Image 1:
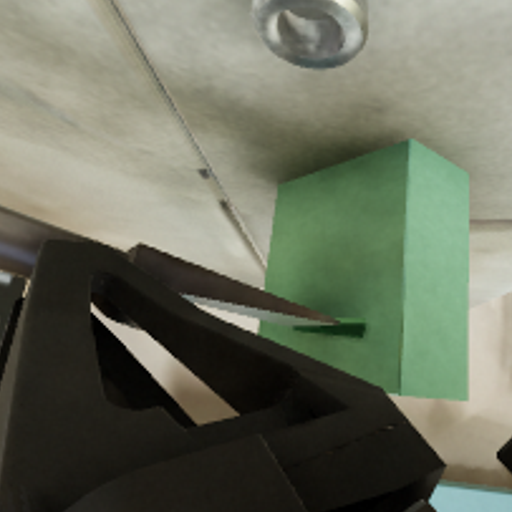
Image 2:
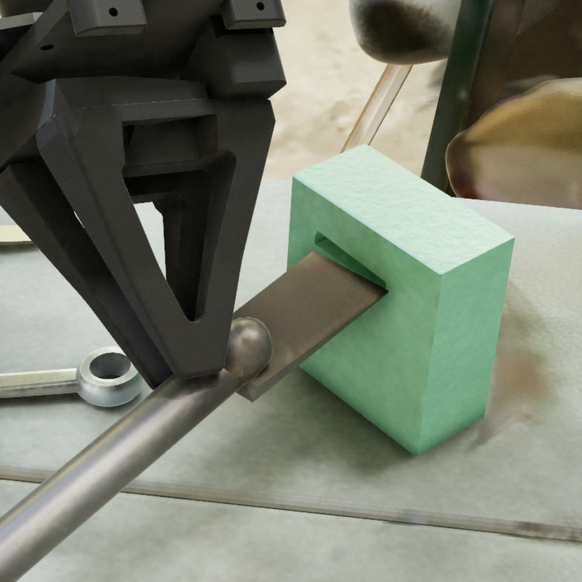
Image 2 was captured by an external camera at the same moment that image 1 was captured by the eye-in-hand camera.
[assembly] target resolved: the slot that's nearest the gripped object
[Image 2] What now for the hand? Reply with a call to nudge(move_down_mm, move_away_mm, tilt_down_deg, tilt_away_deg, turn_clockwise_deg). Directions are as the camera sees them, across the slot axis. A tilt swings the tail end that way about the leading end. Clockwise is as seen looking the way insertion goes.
nudge(-3.1, 2.4, -11, 1, 0)
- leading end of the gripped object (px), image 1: [311, 324]
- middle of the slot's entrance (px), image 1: [326, 327]
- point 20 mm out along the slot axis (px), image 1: [276, 317]
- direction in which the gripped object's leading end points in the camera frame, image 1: [0.82, 0.37, 0.45]
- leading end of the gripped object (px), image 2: [350, 271]
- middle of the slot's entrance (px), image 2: [349, 260]
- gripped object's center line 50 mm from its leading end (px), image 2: [245, 358]
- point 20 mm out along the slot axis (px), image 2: [302, 283]
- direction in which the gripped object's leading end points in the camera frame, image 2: [0.65, -0.53, 0.55]
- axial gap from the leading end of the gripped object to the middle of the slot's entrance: 3.2 mm
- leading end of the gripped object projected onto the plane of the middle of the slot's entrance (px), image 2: [357, 267]
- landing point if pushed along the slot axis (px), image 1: [318, 325]
